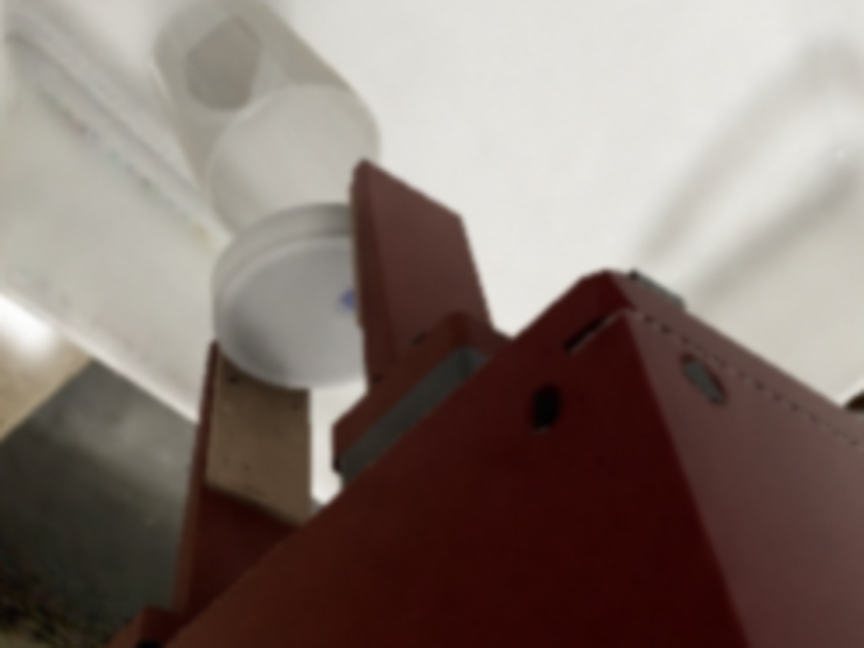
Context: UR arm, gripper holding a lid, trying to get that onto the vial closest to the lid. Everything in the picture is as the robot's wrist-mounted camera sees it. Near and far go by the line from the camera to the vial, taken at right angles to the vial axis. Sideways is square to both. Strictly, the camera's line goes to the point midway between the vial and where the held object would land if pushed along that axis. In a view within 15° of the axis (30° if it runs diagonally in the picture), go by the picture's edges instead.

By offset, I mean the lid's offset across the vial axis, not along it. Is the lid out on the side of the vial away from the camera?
Yes
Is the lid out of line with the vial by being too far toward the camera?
No
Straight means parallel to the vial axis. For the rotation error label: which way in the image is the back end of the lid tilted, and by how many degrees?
Left, 16°
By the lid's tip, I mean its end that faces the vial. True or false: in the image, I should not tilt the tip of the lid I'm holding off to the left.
False
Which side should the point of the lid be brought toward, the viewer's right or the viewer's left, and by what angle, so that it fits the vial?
The viewer's left, 16°
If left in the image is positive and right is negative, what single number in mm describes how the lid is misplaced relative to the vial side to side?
+9.3 mm
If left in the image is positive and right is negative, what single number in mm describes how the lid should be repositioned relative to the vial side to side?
-9.3 mm
